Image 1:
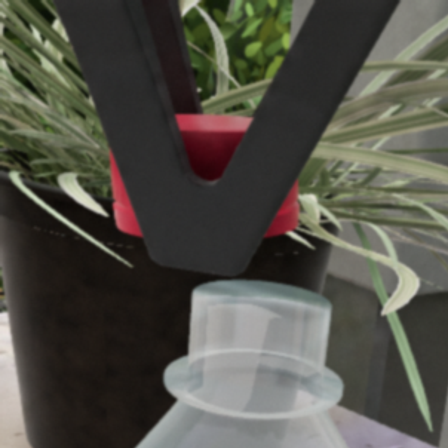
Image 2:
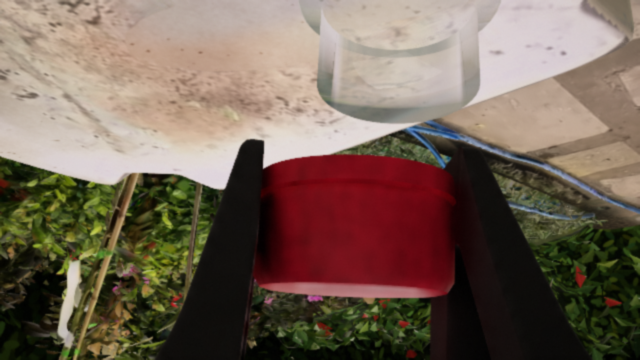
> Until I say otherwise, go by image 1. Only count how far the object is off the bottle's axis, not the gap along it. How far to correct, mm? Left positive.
-10.5 mm
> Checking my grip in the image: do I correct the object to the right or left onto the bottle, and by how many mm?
Right, 10.5 mm
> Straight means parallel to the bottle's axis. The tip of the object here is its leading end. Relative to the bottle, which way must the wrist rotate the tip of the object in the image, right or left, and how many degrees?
Left, 7 degrees
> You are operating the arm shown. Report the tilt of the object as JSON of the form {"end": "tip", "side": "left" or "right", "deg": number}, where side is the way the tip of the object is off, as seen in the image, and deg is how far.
{"end": "tip", "side": "right", "deg": 7}
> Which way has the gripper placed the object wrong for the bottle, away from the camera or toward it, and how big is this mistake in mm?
Away from the camera, 5.5 mm.
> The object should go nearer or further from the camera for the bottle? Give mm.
Nearer, 5.5 mm.
